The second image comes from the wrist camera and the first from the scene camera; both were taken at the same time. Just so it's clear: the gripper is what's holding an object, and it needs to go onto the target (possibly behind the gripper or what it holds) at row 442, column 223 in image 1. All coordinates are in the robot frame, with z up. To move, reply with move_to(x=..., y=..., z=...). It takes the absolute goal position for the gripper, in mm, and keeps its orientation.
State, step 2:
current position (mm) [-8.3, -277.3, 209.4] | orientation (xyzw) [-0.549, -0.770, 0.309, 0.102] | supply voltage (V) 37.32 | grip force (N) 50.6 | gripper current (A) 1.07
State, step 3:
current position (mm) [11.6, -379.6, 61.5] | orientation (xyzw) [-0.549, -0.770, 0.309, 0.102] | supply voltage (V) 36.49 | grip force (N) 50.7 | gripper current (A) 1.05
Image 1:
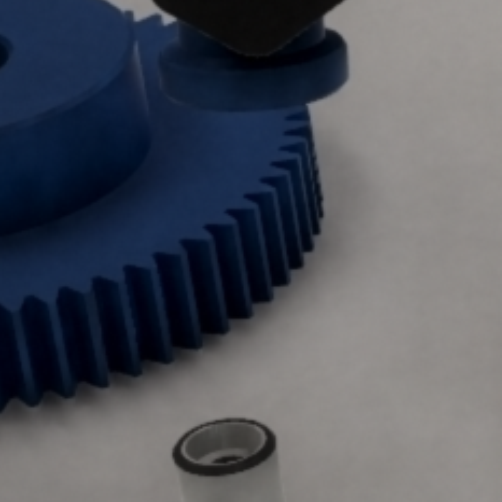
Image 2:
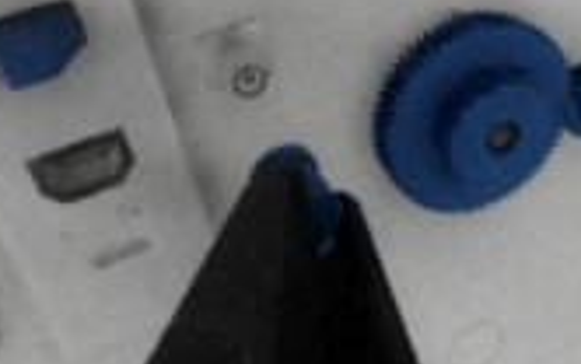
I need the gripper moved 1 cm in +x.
move_to(x=21.6, y=-379.6, z=61.5)
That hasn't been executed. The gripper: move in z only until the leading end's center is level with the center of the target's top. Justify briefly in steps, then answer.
Now at [11.6, -379.6, 61.5]
Move by [0.0, 0.0, -29.2]
x: 11.6 + 0.0 = 11.6
y: -379.6 + 0.0 = -379.6
z: 61.5 - 29.2 = 32.3
=> move_to(x=11.6, y=-379.6, z=32.3)
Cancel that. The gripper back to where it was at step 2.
move_to(x=-8.3, y=-277.3, z=209.4)
